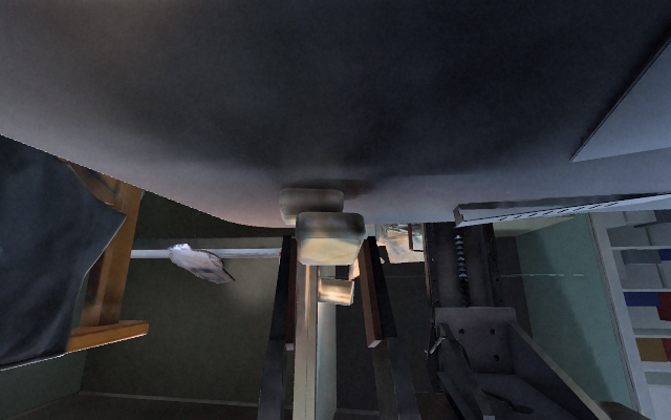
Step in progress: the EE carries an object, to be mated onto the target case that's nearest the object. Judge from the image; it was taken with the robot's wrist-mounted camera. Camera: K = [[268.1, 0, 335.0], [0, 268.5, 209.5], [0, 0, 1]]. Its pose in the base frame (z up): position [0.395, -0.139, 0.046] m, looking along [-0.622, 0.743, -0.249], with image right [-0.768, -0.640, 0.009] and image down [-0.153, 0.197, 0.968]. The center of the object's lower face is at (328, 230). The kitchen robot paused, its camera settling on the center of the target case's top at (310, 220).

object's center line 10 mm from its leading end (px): (329, 246)
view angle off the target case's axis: 78°
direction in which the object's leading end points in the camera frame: [-0.05, -0.80, 0.59]
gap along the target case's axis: 6.8 mm
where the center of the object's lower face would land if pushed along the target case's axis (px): (328, 217)
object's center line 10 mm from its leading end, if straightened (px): (328, 249)
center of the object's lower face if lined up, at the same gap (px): (310, 232)
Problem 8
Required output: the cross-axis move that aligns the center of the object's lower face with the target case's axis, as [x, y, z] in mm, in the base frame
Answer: [2.8, 12.7, 0.0]
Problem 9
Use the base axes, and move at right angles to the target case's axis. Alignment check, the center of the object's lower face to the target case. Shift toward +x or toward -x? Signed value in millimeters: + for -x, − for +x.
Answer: -2.8
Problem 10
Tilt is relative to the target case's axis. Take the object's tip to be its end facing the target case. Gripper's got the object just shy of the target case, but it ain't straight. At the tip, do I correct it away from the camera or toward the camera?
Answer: Toward
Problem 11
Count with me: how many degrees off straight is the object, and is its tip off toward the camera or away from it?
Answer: 22 degrees, away from the camera.
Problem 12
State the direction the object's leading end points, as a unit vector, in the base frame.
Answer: [-0.21, 0.31, -0.93]
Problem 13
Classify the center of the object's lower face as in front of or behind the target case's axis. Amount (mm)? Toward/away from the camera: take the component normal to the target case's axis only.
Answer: Unclear from this view: somewhere between 14.0 mm in front and 2.0 mm in front. A closer look or another angle would help.
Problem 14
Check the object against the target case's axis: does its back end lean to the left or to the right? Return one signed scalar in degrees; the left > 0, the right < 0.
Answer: -1
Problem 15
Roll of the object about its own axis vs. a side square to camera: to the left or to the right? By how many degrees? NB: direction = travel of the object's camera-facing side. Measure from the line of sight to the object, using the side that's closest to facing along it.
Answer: 6° right
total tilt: 22°
